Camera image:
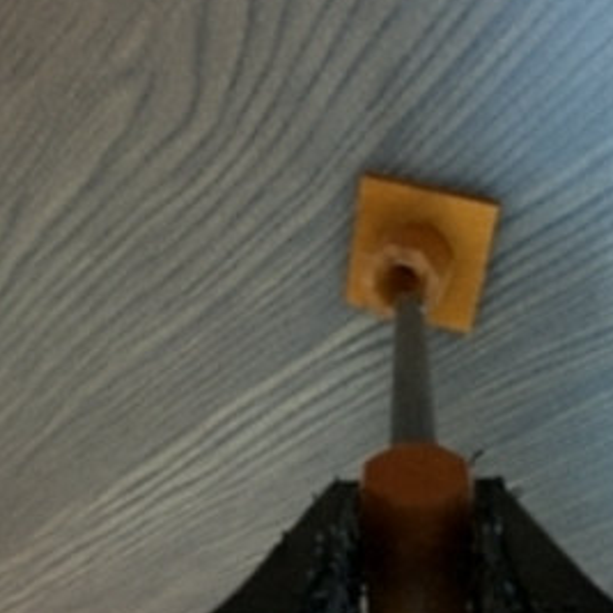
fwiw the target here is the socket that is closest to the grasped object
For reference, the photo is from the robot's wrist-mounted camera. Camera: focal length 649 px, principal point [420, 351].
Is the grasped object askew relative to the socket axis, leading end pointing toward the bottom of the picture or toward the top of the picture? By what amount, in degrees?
down, 3°
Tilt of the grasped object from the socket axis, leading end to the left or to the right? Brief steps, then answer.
Leading end at [409, 301]
50 mm back along its center line: [411, 373]
If it were straight, that would be at [362, 381]
The difference has a component of 47.8 px to the right
At about 4.12 px/mm, that's 47.8 / 4.12 = 11.6 mm
Its back end leans asin(11.6 / 50) = 13° that way, so its leading end points to the left
Answer: left
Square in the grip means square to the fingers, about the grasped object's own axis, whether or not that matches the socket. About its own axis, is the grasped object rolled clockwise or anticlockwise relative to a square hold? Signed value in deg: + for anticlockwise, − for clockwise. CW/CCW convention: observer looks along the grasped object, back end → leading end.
0
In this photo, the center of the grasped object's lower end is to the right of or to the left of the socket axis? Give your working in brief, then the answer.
Leading end at [409, 301], socket at [398, 285]
Gap along the axis ≈ 13.1 mm
Pushed straight in, it lands at [418, 286]
Its miss has a component of 20.0 px to the right
Scale that way ≈ 3.02 px/mm
Offset = 20.0 / 3.02 = 6.6 mm
Answer: right
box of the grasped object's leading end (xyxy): [398, 290, 421, 312]
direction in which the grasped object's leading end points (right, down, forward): [-0.02, -0.41, 0.91]
